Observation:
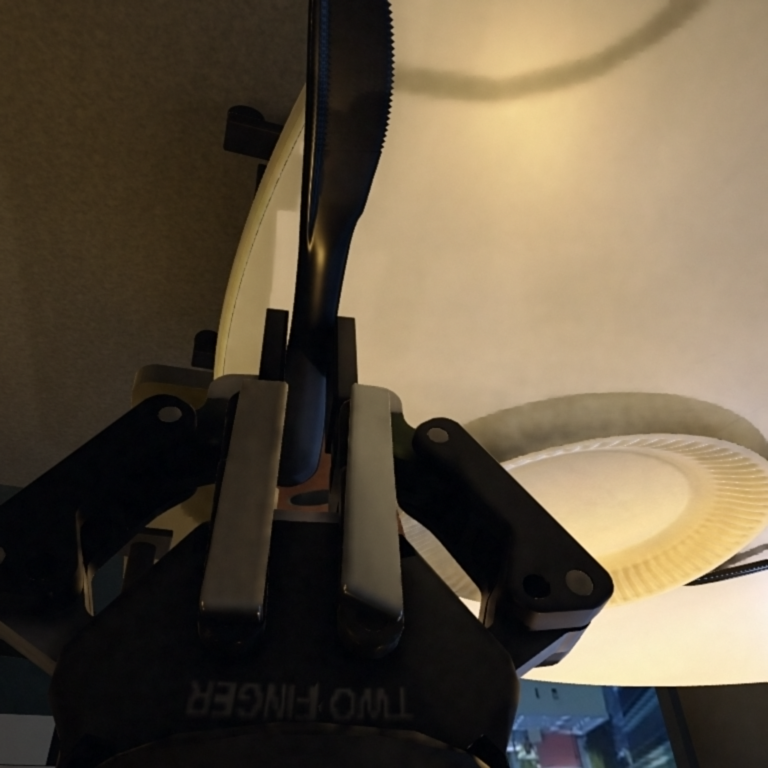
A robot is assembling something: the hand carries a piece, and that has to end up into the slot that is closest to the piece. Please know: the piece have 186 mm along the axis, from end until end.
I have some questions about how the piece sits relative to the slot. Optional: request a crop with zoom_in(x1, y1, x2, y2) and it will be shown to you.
zoom_in(160, 340, 410, 590)
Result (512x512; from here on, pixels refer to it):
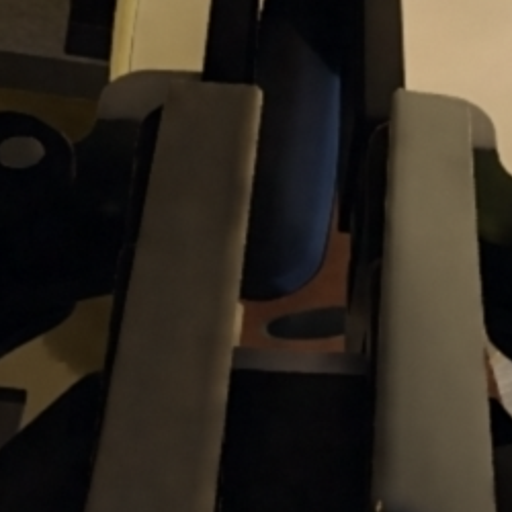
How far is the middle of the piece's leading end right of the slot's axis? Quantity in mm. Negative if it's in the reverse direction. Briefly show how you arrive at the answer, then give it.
Leading end at (266, 297), slot at (323, 323)
Gap along the axis ≈ 17.4 mm
Pushed straight in, it lands at (257, 342)
Its miss has a component of 60.1 px left
Scale that way ≈ 5.17 px/mm
Offset = 60.1 / 5.17 = 11.6 mm
So: -11.6
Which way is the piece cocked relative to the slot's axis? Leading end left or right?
Right
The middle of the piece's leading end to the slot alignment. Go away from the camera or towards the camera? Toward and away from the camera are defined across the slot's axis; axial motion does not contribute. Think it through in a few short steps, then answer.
Leading end at (266, 297), slot at (323, 323)
Gap along the axis ≈ 17.4 mm
Pushed straight in, it lands at (257, 342)
Its miss has a component of 33.1 px towards the camera
Scale that way ≈ 4.59 px/mm
Offset = 33.1 / 4.59 = 7.2 mm
So: Away
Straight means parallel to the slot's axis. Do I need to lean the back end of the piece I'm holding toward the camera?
Yes.
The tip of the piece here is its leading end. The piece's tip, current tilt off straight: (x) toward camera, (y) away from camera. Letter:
x
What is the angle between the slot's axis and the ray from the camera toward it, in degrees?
30°
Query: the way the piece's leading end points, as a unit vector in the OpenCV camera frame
[-0.17, 0.69, 0.70]
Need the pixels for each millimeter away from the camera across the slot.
4.5
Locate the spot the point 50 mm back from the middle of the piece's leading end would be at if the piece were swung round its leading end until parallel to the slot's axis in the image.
(299, 134)
